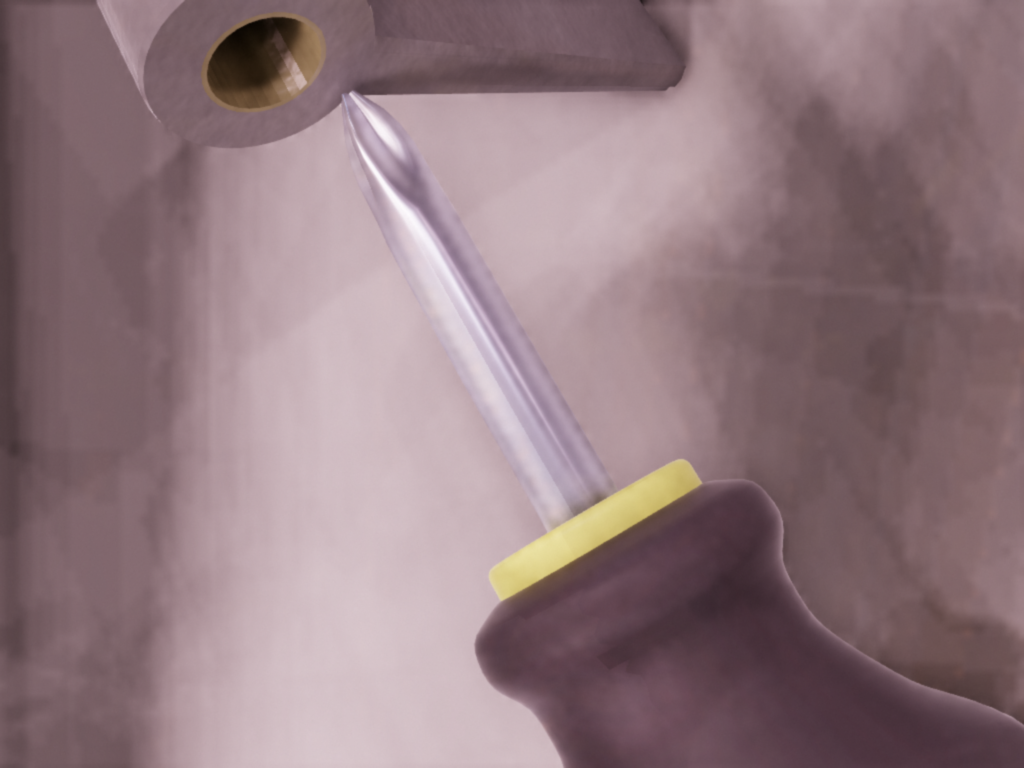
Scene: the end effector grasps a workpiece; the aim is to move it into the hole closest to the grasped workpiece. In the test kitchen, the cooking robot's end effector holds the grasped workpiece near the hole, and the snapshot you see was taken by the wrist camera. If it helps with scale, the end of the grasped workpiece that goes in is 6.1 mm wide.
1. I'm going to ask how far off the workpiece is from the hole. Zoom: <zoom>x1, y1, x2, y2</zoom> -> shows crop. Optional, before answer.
<zoom>190, 0, 660, 470</zoom>
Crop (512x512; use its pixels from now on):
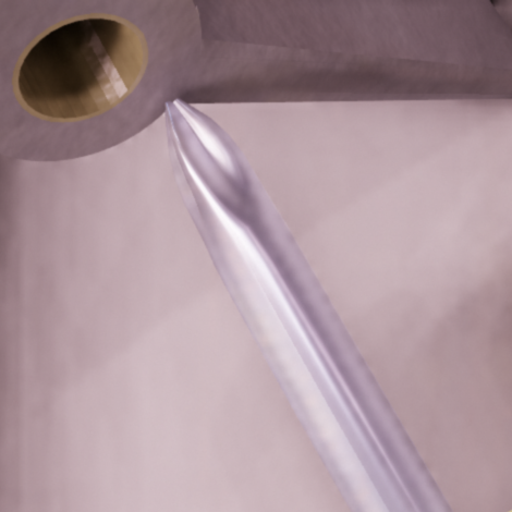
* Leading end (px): (172, 105)
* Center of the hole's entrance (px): (82, 71)
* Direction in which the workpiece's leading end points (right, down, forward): [-0.48, -0.85, 0.19]
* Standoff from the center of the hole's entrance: 0.8 mm
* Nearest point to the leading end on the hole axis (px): (87, 79)
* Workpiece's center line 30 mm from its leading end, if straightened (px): (363, 443)
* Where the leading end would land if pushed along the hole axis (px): (167, 97)
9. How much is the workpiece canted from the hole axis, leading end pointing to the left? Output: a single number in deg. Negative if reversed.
+0.1
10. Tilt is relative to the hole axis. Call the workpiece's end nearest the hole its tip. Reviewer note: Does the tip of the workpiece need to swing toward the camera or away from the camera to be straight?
The tip needs to swing 3.3° away from the camera.
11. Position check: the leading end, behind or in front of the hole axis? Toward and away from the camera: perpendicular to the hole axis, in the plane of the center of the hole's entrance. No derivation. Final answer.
Behind
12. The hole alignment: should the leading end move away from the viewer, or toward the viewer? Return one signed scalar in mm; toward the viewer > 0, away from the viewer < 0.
+6.7
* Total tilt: 3.3°
